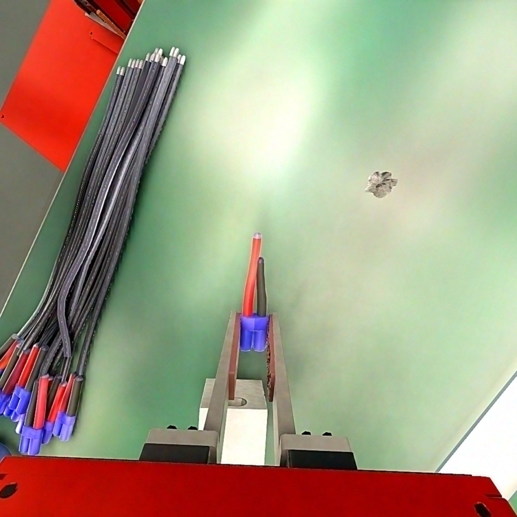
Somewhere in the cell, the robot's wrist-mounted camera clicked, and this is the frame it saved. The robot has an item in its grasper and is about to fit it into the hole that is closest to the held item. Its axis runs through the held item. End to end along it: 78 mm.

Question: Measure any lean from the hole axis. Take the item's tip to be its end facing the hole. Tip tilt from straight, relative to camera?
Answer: 16° away from the camera.
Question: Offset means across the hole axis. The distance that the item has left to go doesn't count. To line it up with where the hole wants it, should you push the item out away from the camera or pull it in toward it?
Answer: Pull in
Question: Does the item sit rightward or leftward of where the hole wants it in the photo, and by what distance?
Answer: Rightward, 12.1 mm
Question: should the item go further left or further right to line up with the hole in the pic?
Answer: further left
